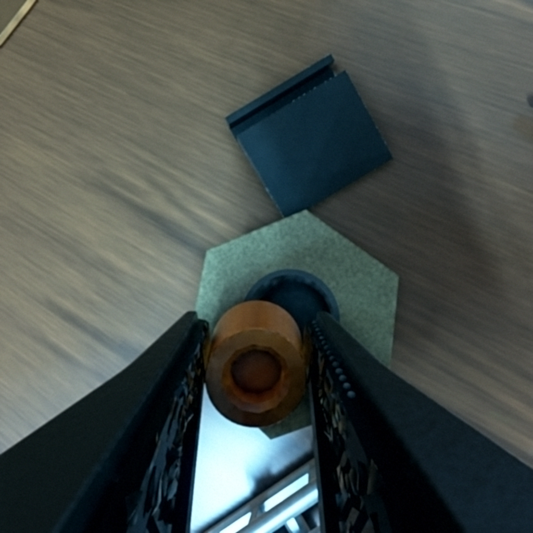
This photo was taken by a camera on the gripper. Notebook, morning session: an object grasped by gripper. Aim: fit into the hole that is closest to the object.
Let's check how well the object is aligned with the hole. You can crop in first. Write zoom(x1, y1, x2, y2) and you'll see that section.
zoom(110, 210, 370, 470)
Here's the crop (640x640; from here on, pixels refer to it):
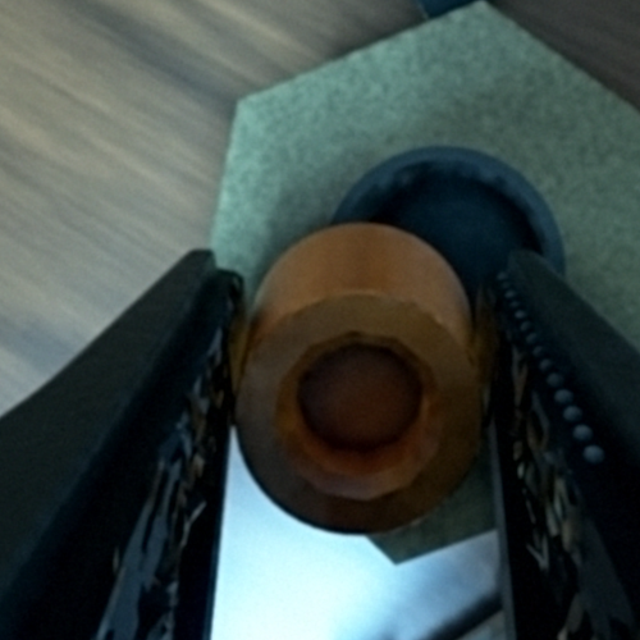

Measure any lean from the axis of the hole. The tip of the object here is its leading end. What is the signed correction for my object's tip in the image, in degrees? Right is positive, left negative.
9°

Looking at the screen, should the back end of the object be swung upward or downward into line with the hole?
upward

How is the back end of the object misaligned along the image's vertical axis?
Tilted down

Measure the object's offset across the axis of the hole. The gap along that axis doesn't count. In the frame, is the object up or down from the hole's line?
It's down from the line in the frame.

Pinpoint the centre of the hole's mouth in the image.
(441, 265)

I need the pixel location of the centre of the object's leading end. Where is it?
(361, 333)

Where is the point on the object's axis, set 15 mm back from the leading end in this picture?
(360, 371)

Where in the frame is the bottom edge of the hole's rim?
(442, 377)

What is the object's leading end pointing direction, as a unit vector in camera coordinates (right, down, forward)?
[-0.03, -0.04, 1.00]

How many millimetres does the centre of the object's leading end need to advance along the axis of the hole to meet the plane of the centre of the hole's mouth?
Hard to tell when looking along the axis: probably 1 to 14 mm. A side view would settle it.

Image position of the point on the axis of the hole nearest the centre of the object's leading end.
(437, 263)

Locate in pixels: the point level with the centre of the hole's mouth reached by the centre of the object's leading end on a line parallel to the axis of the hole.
(369, 331)
